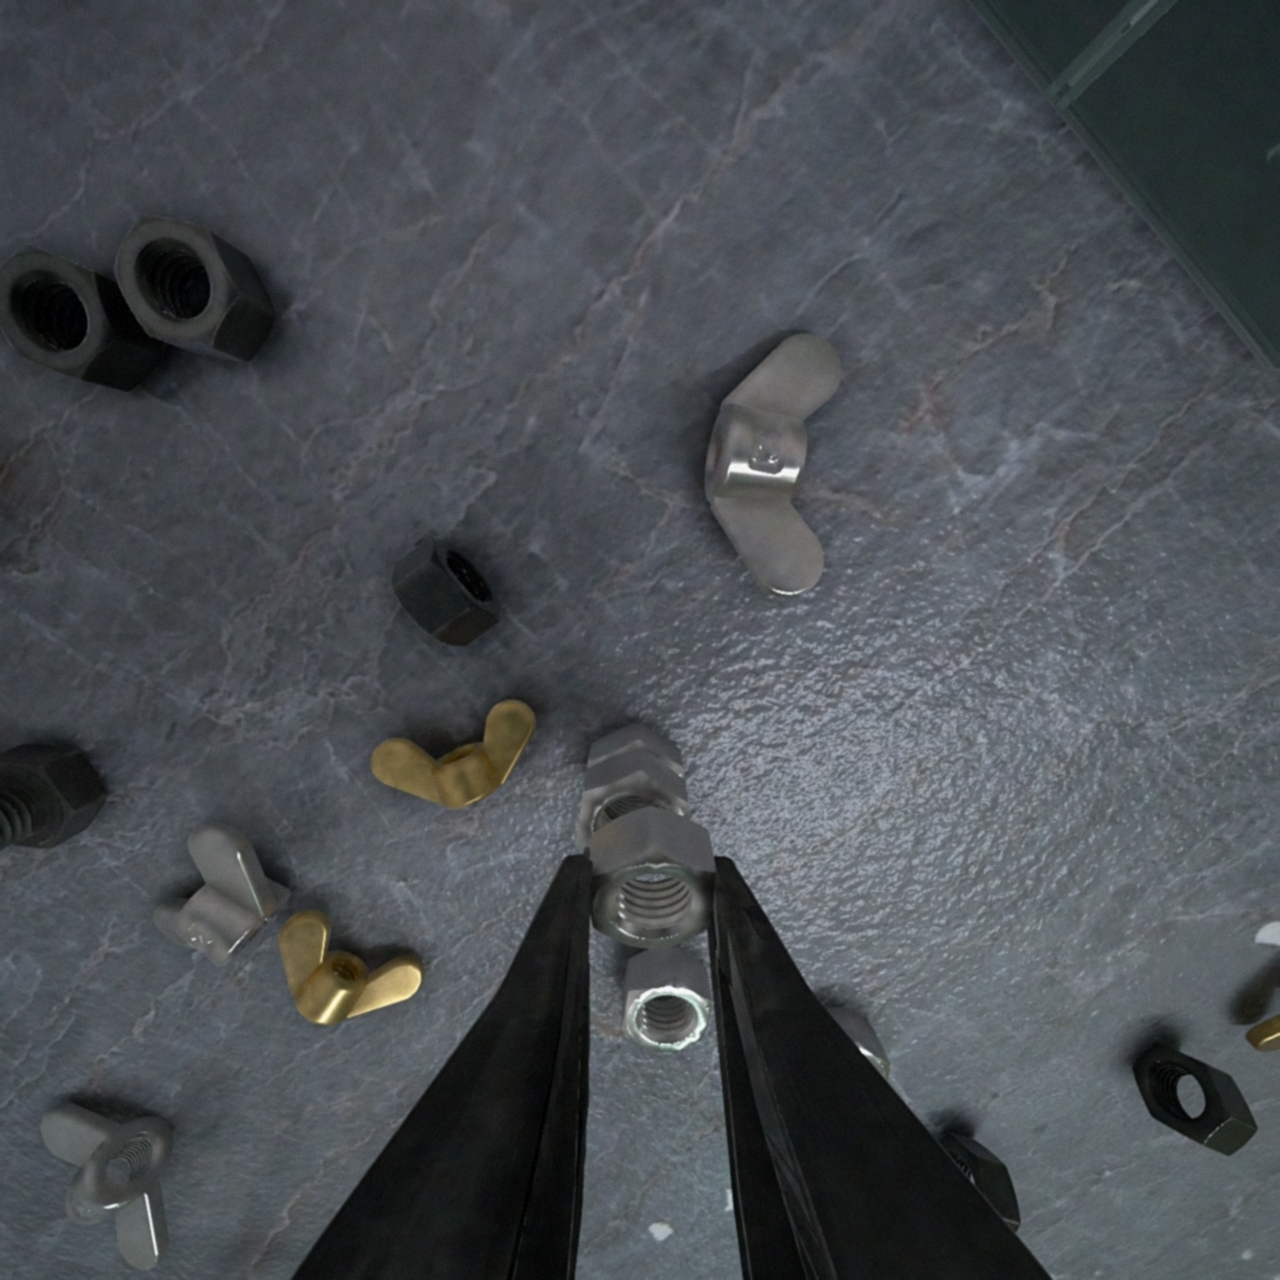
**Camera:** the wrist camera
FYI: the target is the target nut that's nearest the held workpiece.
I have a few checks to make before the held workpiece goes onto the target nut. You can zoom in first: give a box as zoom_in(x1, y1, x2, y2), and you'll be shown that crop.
zoom_in(520, 760, 760, 1000)
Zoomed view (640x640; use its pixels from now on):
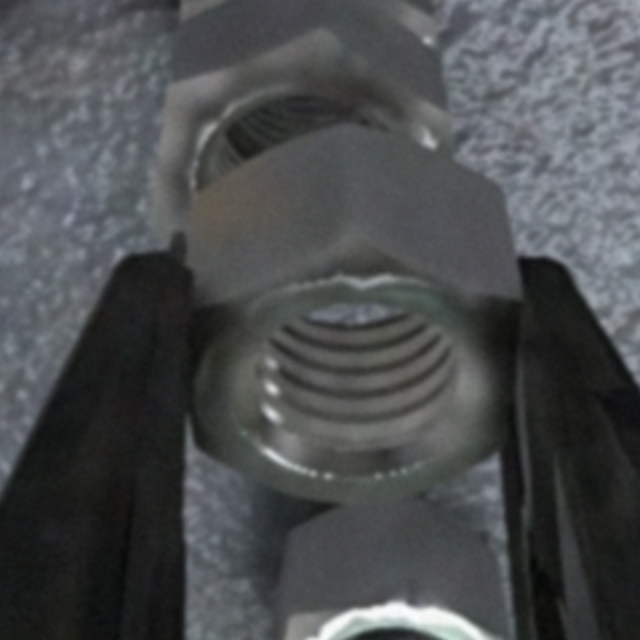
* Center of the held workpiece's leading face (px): [349, 244]
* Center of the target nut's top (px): [298, 183]
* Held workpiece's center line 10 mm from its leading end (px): [353, 356]
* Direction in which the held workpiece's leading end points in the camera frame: [-0.01, -0.41, 0.91]
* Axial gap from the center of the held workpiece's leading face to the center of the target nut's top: 5.4 mm
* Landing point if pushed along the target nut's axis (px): [347, 202]
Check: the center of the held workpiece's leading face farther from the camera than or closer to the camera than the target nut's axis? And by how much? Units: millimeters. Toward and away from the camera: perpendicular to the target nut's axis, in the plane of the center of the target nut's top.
1.8 mm farther
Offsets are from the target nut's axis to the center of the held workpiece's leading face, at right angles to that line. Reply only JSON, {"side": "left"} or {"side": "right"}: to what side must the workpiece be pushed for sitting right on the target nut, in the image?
{"side": "left"}
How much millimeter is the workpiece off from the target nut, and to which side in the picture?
3.9 mm to the right
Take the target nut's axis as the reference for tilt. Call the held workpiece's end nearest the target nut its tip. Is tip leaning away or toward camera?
toward
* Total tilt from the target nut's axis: 10.4°
